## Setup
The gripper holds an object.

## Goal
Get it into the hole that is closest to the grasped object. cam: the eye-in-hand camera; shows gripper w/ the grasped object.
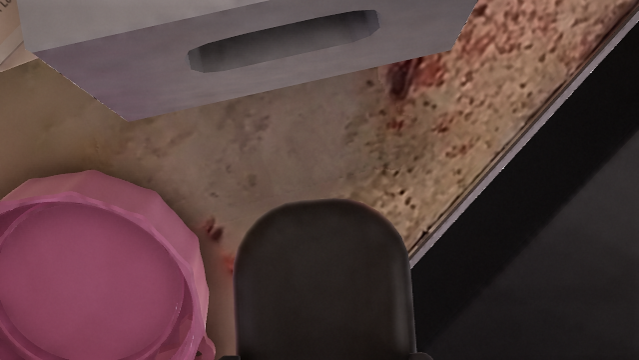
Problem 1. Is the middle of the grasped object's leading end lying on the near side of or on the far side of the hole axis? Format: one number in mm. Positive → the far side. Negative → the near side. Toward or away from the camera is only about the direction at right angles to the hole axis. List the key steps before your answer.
Leading end at (317, 200), hole at (284, 42)
Gap along the axis ≈ 24.4 mm
Pushed straight in, it lands at (286, 61)
Its miss has a component of 18.9 px to the far side
Scale that way ≈ 1.96 px/mm
Offset = 18.9 / 1.96 = 9.6 mm
Answer: 9.6
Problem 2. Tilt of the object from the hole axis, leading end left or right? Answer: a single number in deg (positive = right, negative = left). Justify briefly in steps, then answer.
Leading end at (317, 200)
20 mm back along its center line: (324, 323)
If it were straight, that would be at (344, 320)
The difference has a component of 19.6 px left
At about 6.17 px/mm, that's 19.6 / 6.17 = 3.2 mm
Its tail end leans asin(3.2 / 20) = 9° that way, so its leading end points right
Answer: 9
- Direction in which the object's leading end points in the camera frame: [-0.06, -0.99, 0.12]
